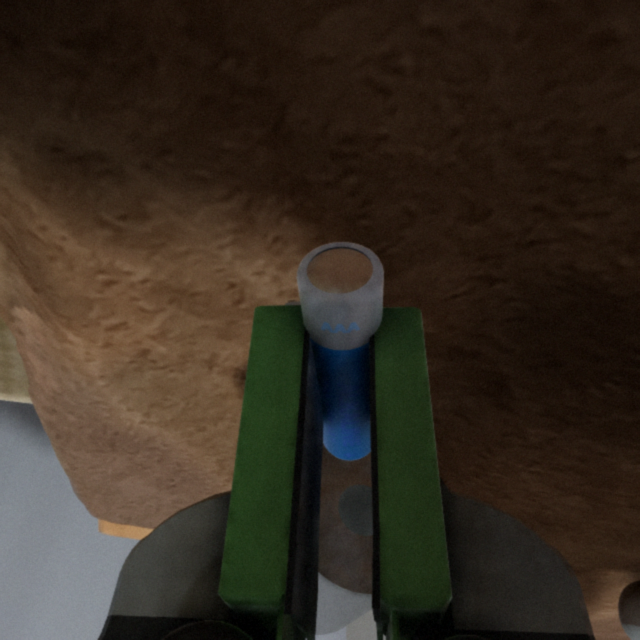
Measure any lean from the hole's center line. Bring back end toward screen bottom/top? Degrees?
Toward screen top, 2°
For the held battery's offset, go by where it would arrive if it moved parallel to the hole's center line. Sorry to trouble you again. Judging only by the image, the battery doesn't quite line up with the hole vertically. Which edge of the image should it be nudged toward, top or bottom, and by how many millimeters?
Bottom, 4 mm
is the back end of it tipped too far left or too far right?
left
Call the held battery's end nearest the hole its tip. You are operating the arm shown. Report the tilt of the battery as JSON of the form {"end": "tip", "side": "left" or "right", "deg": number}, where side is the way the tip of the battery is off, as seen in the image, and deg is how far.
{"end": "tip", "side": "right", "deg": 18}
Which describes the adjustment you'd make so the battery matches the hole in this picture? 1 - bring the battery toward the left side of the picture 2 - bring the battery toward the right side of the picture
2
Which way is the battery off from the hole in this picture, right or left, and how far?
Left, 9 mm
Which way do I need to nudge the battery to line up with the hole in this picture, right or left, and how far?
Right, 9 mm
